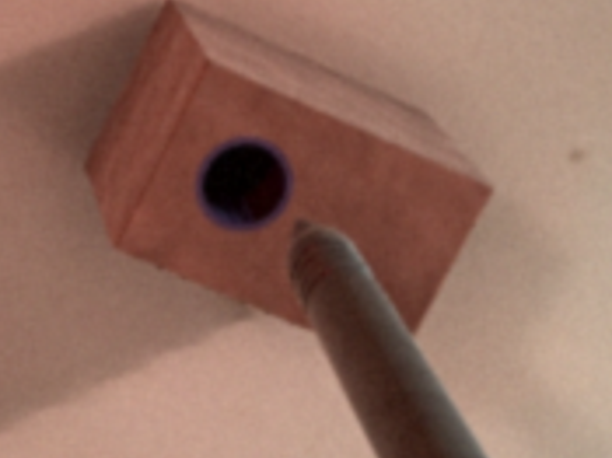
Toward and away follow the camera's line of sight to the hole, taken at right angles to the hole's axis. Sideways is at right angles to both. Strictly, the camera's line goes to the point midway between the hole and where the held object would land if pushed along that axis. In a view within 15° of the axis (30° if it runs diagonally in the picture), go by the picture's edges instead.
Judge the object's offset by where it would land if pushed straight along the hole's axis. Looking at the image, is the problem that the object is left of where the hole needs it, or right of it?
It's right of it.
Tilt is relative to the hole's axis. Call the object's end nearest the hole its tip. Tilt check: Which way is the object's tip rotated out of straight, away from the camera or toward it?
The tip is rotated 4° away from the camera.
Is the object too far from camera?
Yes
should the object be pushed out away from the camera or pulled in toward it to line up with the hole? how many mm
pulled in toward the camera, 4.5 mm
